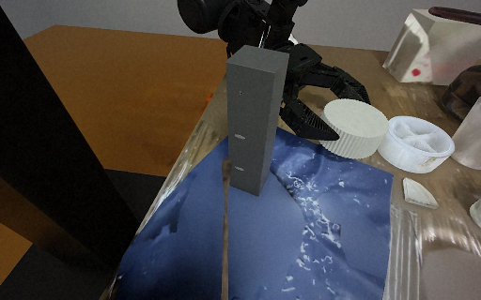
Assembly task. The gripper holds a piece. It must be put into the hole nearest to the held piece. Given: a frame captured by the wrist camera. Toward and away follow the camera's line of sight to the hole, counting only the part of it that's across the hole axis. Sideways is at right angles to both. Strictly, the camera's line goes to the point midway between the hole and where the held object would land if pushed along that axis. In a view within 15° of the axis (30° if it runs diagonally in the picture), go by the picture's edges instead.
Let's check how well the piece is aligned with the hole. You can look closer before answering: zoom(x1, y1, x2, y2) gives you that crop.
zoom(160, 110, 260, 210)
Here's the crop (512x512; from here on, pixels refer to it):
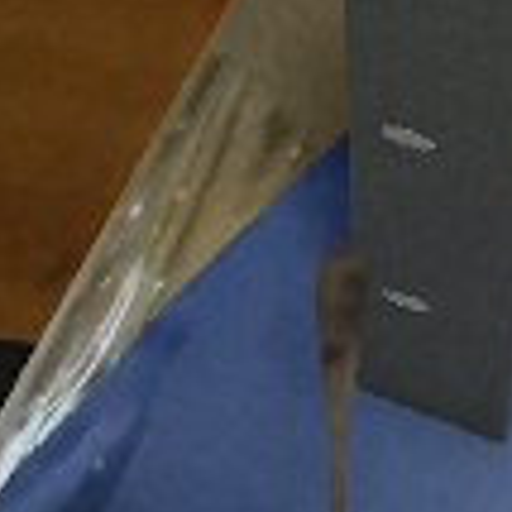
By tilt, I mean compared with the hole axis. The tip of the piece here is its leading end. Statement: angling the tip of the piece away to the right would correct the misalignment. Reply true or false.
true
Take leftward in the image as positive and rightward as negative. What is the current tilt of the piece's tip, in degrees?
24.7°
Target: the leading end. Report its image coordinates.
(340, 242)
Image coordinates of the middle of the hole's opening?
(408, 138)
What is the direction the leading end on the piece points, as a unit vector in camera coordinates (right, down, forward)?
[-0.03, -0.73, 0.68]
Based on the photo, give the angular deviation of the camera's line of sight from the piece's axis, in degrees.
48.9°
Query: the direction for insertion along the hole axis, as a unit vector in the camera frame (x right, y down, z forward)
[0.42, -0.65, 0.64]
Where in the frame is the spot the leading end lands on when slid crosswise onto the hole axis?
(342, 235)
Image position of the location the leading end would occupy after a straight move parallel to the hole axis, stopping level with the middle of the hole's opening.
(407, 145)
